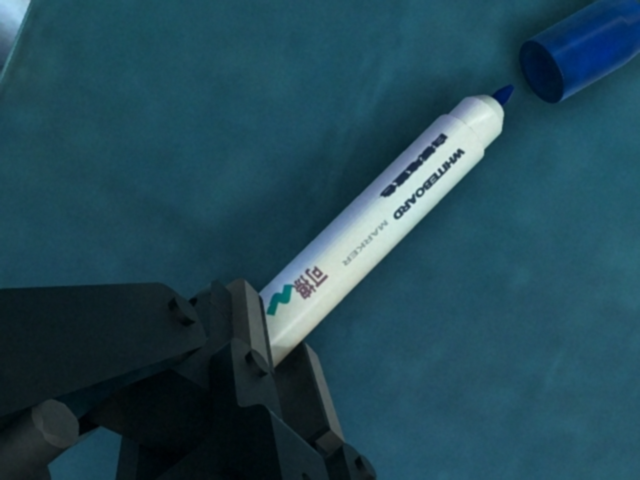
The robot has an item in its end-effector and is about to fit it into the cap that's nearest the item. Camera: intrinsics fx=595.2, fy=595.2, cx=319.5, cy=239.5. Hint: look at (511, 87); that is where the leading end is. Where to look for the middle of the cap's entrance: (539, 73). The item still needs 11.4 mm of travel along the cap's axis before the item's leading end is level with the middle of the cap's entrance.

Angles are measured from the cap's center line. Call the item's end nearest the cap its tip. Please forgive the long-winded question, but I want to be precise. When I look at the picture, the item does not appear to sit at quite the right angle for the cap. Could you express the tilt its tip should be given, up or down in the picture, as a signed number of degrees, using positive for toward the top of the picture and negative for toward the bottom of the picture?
-14°
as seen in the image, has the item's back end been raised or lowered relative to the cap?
it's been lowered.
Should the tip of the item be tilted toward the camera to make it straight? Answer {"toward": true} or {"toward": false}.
{"toward": true}
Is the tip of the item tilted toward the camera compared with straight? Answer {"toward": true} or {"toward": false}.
{"toward": false}
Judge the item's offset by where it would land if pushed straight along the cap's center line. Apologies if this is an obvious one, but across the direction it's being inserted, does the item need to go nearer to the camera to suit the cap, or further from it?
further
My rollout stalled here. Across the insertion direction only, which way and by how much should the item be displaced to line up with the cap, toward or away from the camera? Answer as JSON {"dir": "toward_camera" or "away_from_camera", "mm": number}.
{"dir": "away_from_camera", "mm": 5.0}
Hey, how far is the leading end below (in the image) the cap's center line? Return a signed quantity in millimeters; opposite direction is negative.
-0.6
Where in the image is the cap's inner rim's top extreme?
(528, 51)
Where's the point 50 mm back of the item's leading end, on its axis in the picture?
(382, 215)
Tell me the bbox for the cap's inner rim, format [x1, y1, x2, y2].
[524, 49, 556, 95]
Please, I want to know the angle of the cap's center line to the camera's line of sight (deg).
62 deg
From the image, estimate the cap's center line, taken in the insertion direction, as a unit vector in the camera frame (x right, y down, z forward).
[0.87, -0.50, 0.05]
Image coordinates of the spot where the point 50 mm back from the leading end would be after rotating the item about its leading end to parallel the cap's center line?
(350, 179)
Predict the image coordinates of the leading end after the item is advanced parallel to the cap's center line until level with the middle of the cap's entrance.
(547, 66)
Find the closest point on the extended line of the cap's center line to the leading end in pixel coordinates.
(505, 92)
